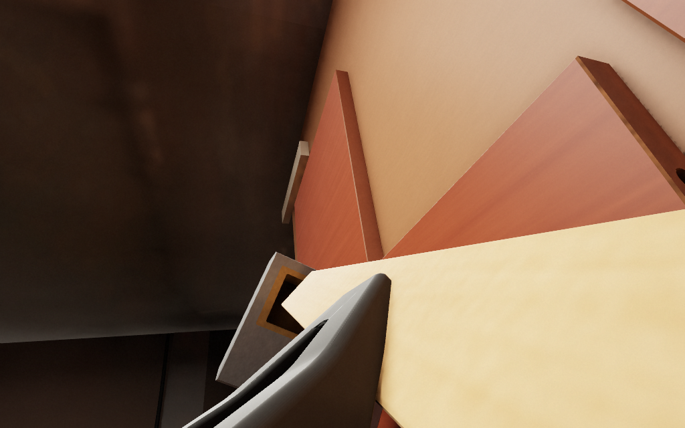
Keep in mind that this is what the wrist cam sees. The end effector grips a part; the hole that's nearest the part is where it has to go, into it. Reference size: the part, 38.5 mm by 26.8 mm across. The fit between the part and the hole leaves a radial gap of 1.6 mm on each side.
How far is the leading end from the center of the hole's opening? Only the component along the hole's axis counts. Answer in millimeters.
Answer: Unclear from nearly end-on: about 0 to 22 mm. A look from the side would settle it.
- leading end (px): (319, 309)
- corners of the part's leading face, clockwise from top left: (311, 270), (356, 313), (327, 349), (280, 304)
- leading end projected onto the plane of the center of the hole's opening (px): (318, 309)
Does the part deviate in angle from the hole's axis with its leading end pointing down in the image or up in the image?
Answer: up
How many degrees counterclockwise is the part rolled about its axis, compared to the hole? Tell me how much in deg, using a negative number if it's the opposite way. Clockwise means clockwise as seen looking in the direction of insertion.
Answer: -19.5
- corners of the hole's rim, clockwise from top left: (287, 273), (347, 299), (329, 347), (265, 321)
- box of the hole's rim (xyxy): [265, 273, 347, 347]
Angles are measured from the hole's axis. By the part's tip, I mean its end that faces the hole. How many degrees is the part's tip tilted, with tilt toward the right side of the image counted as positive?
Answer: 3.2°
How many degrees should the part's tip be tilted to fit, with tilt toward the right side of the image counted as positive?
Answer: -3.2°
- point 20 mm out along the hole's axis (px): (315, 309)
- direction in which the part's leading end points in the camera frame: [-0.25, 0.19, 0.95]
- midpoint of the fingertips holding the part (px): (432, 351)
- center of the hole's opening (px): (308, 310)
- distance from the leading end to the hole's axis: 6.2 mm
